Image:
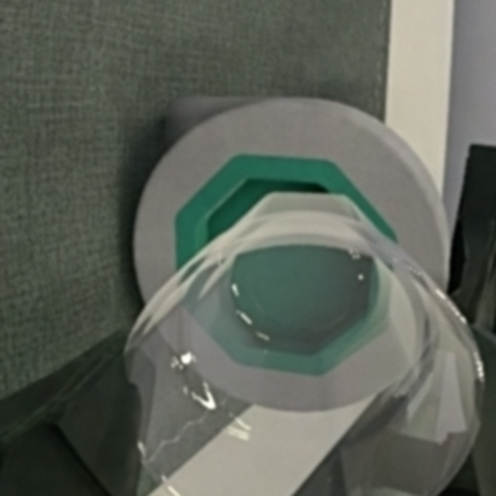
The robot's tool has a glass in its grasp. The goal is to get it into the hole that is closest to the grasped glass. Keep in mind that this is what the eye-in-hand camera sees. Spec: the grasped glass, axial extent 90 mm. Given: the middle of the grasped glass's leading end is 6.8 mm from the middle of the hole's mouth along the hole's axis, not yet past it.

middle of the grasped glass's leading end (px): (304,278)
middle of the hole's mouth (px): (279,270)
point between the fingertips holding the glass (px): (299,330)
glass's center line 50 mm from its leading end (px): (303,338)
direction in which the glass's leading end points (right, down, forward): [-0.02, -0.37, 0.93]
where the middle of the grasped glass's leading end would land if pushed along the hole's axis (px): (309,272)

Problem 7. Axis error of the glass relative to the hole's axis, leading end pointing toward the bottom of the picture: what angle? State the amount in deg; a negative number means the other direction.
0

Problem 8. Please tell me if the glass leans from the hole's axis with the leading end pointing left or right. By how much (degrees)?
left, 13 degrees
